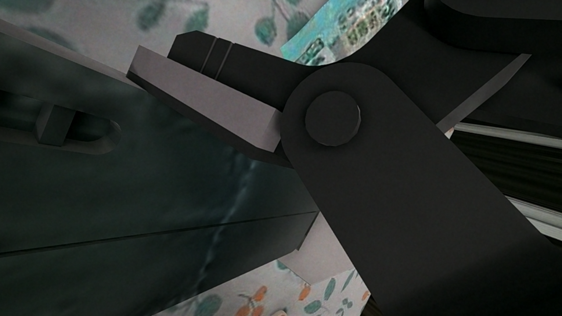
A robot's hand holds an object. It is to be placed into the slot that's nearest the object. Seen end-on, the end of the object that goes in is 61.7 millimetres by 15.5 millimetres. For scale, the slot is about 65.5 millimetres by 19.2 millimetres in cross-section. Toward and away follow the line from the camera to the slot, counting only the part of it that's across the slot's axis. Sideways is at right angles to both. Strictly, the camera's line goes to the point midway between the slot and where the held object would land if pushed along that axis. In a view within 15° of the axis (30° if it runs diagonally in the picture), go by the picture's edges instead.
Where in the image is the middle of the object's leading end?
(308, 204)

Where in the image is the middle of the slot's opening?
(307, 203)

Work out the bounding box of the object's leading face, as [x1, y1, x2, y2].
[280, 163, 339, 247]

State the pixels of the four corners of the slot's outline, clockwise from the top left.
(317, 155), (343, 169), (298, 251), (276, 235)

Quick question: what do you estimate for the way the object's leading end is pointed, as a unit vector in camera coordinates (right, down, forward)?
[0.48, 0.15, 0.87]

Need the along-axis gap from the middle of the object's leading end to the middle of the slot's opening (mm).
3.6

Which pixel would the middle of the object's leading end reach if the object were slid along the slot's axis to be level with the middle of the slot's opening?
(310, 203)

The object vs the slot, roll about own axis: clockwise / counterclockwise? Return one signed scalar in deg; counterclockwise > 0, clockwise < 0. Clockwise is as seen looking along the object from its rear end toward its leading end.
0

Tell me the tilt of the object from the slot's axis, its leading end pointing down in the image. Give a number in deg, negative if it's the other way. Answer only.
9

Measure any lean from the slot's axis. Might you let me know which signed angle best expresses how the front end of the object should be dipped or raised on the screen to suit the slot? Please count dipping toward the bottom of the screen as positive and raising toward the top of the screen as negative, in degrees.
-9°

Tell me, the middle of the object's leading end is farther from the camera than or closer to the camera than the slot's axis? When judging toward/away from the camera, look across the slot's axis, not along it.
Closer

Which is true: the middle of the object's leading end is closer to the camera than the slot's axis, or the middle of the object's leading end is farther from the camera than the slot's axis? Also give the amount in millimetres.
1.4 mm closer

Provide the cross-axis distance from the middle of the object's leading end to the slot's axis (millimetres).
1.6
